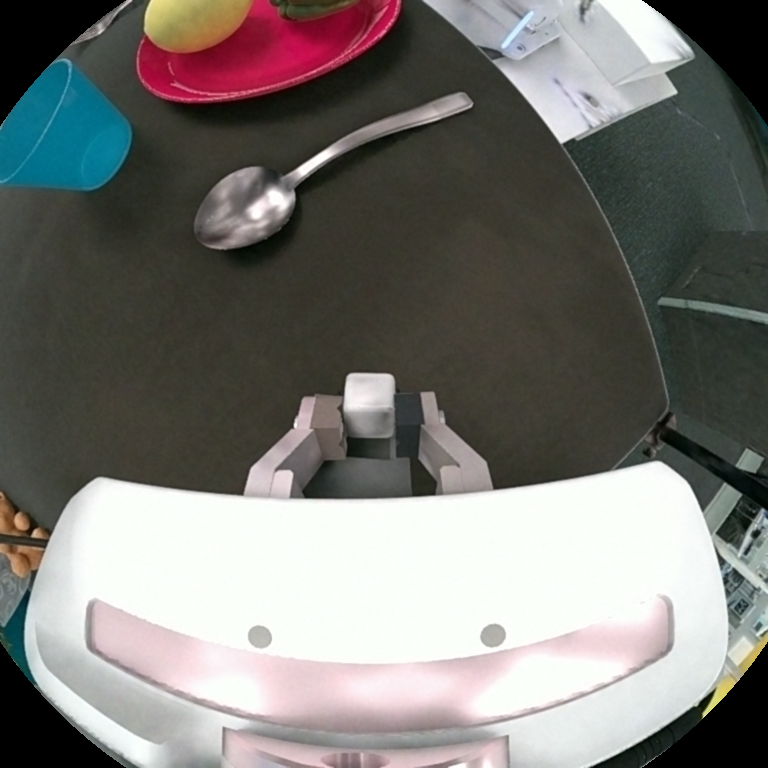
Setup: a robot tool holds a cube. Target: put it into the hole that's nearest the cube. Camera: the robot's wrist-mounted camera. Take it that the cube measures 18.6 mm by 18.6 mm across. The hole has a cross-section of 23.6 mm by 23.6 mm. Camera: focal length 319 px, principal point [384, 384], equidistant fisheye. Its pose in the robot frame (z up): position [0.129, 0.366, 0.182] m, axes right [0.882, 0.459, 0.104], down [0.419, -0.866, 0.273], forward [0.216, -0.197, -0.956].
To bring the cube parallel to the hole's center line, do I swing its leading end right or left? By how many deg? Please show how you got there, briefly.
Leading end at [369, 420]
10 mm back along its center line: [369, 404]
If it were straight, that would be at [373, 405]
The difference has a component of 3.8 px left
At about 2.64 px/mm, that's 3.8 / 2.64 = 1.4 mm
Its tail end leans asin(1.4 / 10) = 8° that way, so its leading end points right
Final answer: left, 8 deg
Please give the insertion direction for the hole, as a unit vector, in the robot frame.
[0.28, -0.80, -0.52]
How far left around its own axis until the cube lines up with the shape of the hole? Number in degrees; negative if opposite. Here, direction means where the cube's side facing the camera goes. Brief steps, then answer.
Across its leading end, its midline runs from [347, 420] to [392, 421]
Matched to the hole, that would run from [347, 420] to [392, 421]
So it's rolled about 0°
Final answer: 0
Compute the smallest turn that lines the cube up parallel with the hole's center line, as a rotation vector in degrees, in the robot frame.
[1, 5, -7]
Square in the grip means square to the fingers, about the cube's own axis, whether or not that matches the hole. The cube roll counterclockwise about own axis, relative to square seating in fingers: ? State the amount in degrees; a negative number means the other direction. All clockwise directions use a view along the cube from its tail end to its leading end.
0
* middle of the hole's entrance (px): [367, 433]
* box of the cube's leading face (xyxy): [346, 403, 392, 439]
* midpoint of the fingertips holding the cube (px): [369, 406]
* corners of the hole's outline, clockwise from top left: [341, 408], [394, 414], [395, 460], [337, 455]
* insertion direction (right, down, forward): [-0.18, 0.67, 0.72]
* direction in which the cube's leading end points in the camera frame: [-0.04, 0.71, 0.71]
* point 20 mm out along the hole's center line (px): [374, 404]
